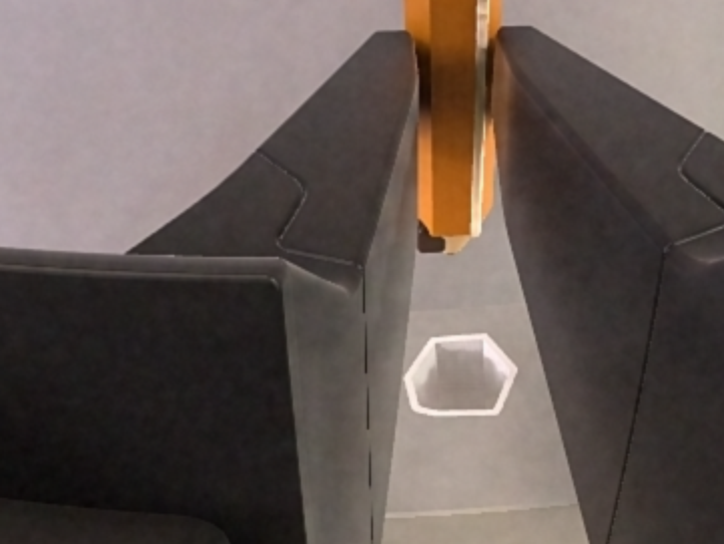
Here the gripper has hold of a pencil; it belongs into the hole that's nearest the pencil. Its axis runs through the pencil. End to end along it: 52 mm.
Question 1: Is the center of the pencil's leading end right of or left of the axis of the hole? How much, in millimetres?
left, 0.1 mm
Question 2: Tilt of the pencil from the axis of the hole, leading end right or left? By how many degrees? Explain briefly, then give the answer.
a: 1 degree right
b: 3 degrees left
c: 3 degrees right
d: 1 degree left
Leading end at (450, 255)
30 mm back along its center line: (452, 96)
If it were straight, that would be at (437, 75)
The difference has a component of 13.6 px right
At about 8.98 px/mm, that's 13.6 / 8.98 = 1.5 mm
Its rear end leans asin(1.5 / 30) = 3° that way, so its leading end points left
=> b
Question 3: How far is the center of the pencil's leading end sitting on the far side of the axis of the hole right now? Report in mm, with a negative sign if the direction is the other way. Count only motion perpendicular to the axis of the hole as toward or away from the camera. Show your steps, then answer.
Leading end at (450, 255), hole at (460, 376)
Gap along the axis ≈ 15.5 mm
Pushed straight in, it lands at (456, 328)
Its miss has a component of 48.4 px away from the camera
Scale that way ≈ 5.59 px/mm
Offset = 48.4 / 5.59 = 8.7 mm
=> 8.7
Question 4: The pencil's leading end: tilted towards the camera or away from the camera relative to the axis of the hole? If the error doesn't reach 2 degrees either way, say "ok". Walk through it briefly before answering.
Leading end at (450, 255)
30 mm back along its center line: (452, 96)
If it were straight, that would be at (437, 75)
The difference has a component of 20.0 px towards the camera
At about 5.45 px/mm, that's 20.0 / 5.45 = 3.7 mm
Its rear end leans asin(3.7 / 30) = 7° that way, so its leading end points away from the camera
=> away
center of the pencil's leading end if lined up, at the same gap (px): (455, 304)
